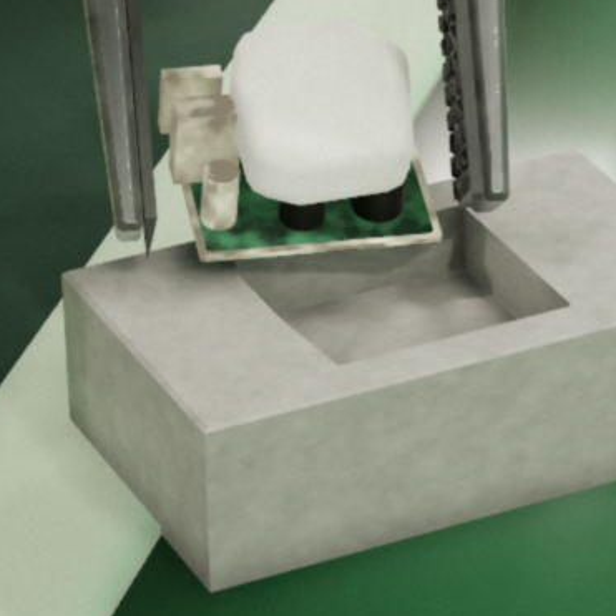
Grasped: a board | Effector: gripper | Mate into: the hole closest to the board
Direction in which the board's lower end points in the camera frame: [-0.08, 0.69, 0.72]
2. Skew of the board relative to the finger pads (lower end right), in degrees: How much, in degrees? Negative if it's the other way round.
-5
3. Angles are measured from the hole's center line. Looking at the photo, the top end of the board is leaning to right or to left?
right
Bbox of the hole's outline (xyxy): [225, 204, 572, 368]
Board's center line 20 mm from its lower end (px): (304, 89)
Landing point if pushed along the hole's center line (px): (297, 217)
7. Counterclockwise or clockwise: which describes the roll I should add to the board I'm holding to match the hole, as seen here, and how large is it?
Counterclockwise, 14°.
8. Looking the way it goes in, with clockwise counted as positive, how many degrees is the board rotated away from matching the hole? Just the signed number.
+14
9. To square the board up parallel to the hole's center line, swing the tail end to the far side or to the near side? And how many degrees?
Far side, 16 degrees
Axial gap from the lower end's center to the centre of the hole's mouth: 7.9 mm
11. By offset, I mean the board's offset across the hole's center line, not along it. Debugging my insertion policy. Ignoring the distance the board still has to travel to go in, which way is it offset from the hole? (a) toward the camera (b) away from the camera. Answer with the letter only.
b
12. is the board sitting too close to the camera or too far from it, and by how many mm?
too far from the camera, 23.7 mm
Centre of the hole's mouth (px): (397, 283)
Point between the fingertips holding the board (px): (310, 215)
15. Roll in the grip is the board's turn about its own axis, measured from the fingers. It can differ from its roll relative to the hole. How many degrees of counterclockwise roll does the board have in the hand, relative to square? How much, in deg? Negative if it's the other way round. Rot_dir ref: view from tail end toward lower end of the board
6
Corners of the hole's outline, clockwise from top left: (225, 262), (461, 204), (572, 305), (328, 368)
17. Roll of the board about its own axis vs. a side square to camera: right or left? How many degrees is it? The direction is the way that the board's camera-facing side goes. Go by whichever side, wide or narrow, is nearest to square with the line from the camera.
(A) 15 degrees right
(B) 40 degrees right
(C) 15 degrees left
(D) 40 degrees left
A
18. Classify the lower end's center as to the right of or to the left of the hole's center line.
Left
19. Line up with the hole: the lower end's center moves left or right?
Right
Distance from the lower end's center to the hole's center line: 28.9 mm
